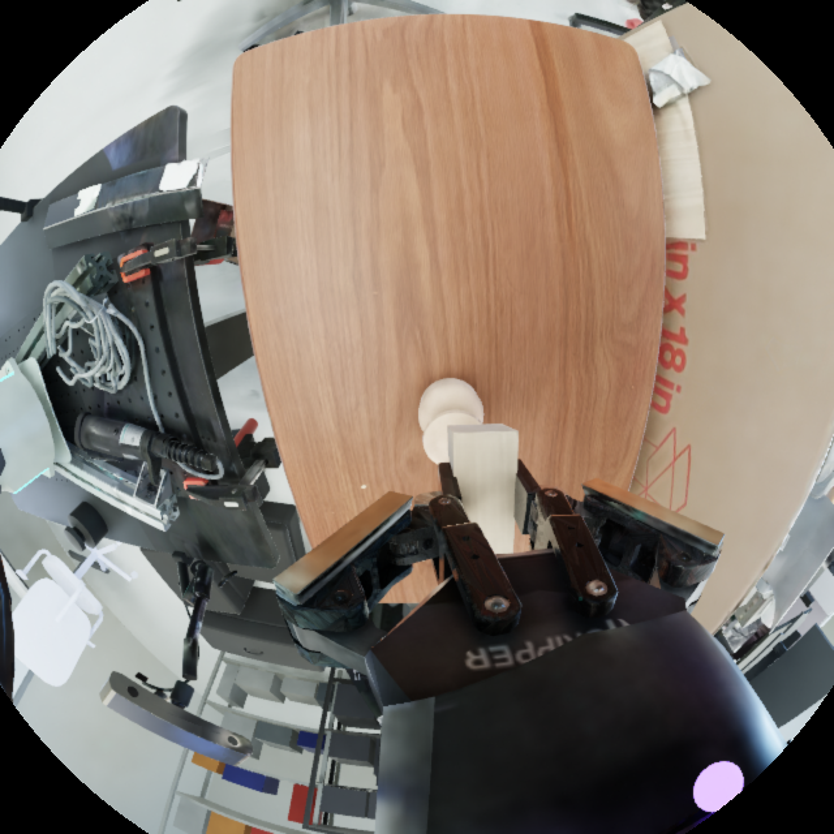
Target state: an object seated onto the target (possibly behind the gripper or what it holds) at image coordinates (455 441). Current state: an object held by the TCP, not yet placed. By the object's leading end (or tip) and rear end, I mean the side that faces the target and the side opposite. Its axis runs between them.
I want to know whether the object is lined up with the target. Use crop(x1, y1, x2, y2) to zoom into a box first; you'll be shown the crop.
crop(370, 390, 540, 560)
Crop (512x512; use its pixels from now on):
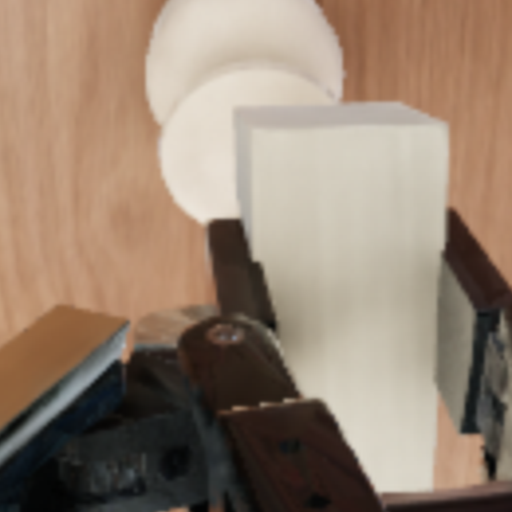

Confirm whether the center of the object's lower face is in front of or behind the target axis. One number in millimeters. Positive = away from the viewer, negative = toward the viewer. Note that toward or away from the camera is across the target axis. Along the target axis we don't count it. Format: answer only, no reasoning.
2.7

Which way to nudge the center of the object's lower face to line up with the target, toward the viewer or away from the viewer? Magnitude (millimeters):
Toward, 2.7 mm

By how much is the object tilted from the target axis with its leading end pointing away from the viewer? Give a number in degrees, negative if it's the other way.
19

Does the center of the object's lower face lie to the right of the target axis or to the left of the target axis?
Right

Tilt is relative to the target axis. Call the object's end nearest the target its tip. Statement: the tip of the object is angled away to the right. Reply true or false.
false

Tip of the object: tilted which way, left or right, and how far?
5° to the left
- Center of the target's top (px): (256, 157)
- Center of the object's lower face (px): (318, 273)
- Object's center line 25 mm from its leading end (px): (342, 319)
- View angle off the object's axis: 19°
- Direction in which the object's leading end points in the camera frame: [0.01, -0.10, 0.99]
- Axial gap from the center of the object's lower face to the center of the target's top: 40.5 mm
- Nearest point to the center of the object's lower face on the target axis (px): (272, 269)
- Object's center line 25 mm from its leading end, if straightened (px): (336, 365)
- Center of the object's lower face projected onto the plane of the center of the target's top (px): (295, 161)
